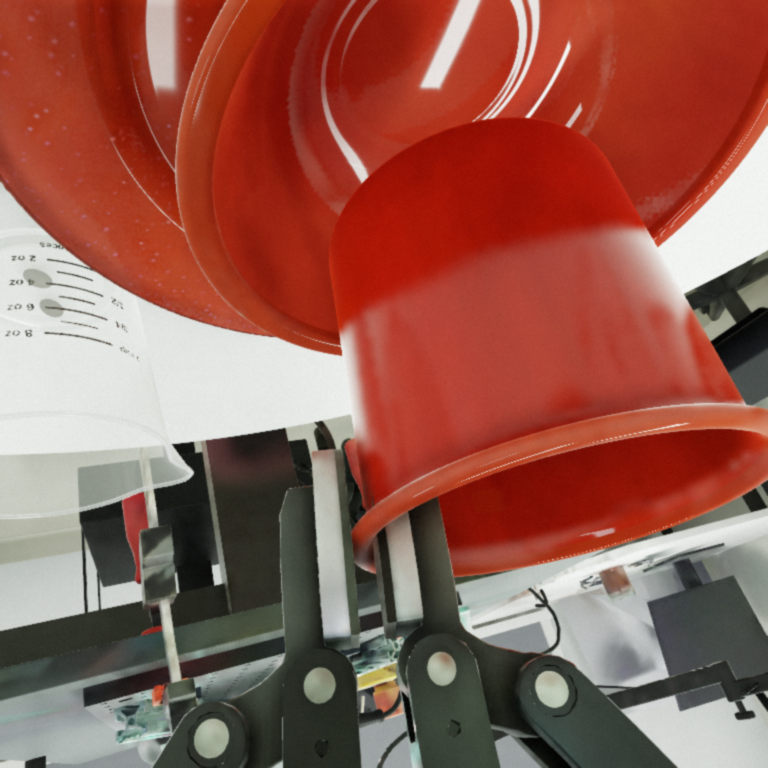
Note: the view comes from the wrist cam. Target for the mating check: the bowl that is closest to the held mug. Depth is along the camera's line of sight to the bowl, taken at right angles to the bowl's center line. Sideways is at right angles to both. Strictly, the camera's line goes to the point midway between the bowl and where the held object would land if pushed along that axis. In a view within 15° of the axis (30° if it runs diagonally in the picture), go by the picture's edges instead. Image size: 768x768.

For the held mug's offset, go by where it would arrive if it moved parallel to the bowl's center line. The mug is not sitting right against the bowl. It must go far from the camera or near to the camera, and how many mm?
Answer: Near to the camera, by 5.3 mm.
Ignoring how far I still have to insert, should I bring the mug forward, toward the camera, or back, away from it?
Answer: I should bring it forward.
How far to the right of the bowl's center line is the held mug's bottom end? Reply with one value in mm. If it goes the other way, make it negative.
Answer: -11.7
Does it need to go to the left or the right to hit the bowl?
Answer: right
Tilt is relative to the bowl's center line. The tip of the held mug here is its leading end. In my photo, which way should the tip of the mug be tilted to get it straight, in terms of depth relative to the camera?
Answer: Toward the camera
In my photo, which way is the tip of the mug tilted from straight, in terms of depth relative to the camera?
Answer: Away from the camera
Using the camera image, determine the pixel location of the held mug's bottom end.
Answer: [469, 240]
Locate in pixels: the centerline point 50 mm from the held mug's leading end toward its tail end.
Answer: [520, 393]
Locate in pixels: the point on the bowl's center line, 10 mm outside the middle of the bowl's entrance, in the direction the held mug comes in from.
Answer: [506, 215]
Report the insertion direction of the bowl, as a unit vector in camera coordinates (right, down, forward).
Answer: [-0.27, -0.85, 0.46]
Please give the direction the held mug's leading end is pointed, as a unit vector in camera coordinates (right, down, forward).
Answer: [-0.17, -0.85, 0.49]
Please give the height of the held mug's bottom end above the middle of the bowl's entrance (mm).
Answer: 7.1 mm
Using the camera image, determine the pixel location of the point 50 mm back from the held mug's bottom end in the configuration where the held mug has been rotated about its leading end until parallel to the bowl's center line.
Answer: [539, 391]
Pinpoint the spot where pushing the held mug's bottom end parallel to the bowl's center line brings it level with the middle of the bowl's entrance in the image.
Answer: [460, 221]
